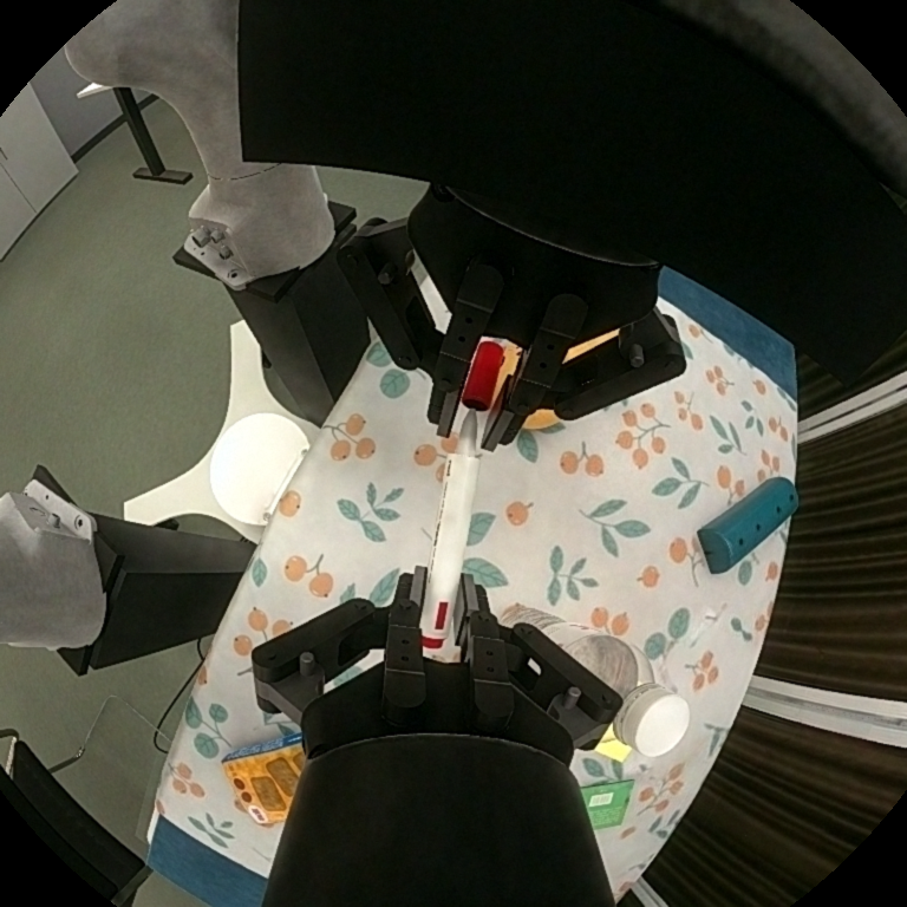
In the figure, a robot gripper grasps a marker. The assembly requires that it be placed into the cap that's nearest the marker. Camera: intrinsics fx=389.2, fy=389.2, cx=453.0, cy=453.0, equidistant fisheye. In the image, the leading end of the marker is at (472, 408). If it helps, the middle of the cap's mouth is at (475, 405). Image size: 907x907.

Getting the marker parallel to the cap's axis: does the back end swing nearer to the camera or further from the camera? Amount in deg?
Nearer, 10°
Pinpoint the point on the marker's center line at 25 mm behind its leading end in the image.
(464, 455)
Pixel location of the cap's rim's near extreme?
(476, 400)
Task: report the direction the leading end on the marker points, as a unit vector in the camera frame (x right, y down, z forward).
[0.17, -0.98, 0.11]
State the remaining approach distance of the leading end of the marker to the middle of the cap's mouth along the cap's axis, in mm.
2.5 mm
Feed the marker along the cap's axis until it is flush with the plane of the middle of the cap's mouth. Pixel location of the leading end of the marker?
(473, 404)
